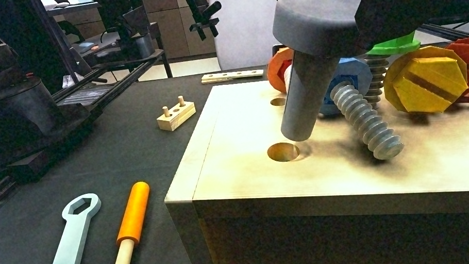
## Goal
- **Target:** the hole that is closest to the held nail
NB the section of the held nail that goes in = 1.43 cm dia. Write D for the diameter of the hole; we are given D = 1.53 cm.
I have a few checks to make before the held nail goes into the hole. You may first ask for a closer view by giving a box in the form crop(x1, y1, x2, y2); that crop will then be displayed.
crop(230, 0, 420, 190)
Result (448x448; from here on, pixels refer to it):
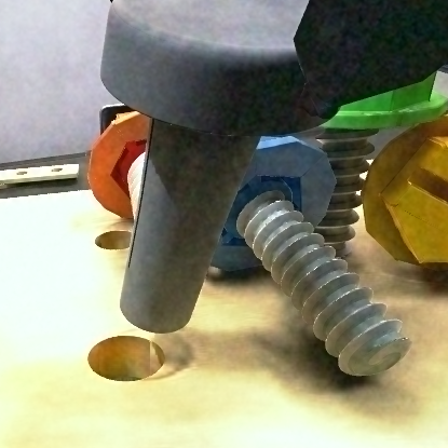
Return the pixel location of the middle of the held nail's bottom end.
[154, 308]
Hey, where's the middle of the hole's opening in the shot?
[125, 357]
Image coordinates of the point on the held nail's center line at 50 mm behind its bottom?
[225, 45]
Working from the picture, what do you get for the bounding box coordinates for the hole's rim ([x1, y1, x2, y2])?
[88, 335, 163, 381]
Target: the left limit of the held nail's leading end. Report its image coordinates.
[118, 304]
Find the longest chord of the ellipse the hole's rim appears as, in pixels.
75 px
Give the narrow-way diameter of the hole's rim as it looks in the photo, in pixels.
46 px
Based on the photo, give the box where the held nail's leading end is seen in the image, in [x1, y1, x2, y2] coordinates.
[118, 284, 190, 334]
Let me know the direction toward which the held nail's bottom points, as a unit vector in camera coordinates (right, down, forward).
[-0.01, 0.71, 0.71]
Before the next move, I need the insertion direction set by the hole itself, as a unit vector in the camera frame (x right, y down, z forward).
[0.14, 0.84, 0.53]
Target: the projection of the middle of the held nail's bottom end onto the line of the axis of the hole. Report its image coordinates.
[123, 317]
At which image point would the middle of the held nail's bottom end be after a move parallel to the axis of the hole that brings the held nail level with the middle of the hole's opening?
[155, 347]
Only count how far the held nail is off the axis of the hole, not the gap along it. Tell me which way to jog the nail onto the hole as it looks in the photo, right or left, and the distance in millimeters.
Left, 6.0 millimeters
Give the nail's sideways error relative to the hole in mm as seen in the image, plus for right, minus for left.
+6.0 mm
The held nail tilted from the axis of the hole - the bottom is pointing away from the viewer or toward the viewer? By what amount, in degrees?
away, 11°
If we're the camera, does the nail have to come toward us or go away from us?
toward us
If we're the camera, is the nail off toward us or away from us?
away from us
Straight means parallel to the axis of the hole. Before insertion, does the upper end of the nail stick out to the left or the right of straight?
right
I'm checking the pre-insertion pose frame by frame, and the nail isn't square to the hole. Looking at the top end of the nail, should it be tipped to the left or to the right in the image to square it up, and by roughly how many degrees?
To the left, about 11°
